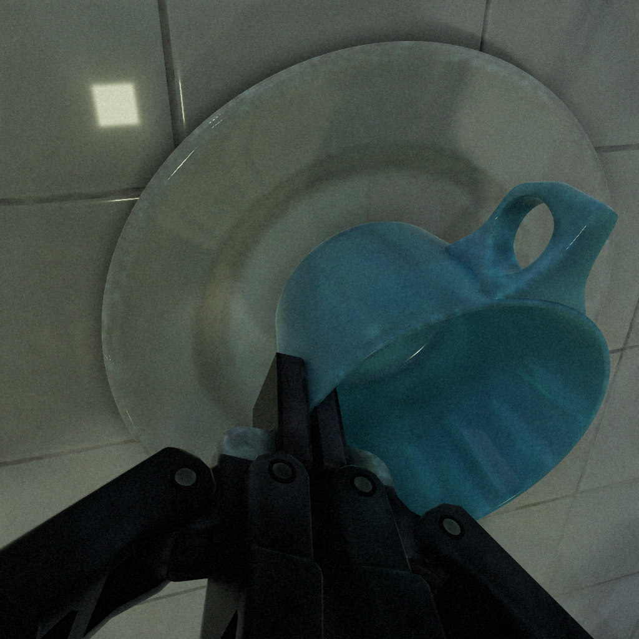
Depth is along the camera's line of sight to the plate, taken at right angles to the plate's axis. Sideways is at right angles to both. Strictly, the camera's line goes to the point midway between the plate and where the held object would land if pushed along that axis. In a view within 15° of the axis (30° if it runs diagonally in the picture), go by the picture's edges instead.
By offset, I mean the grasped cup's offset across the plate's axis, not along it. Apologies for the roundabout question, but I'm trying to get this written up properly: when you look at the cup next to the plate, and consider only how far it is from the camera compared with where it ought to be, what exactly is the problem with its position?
It's too close to the camera

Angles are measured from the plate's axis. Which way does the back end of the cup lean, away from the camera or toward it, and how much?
Away from the camera, 6 degrees.
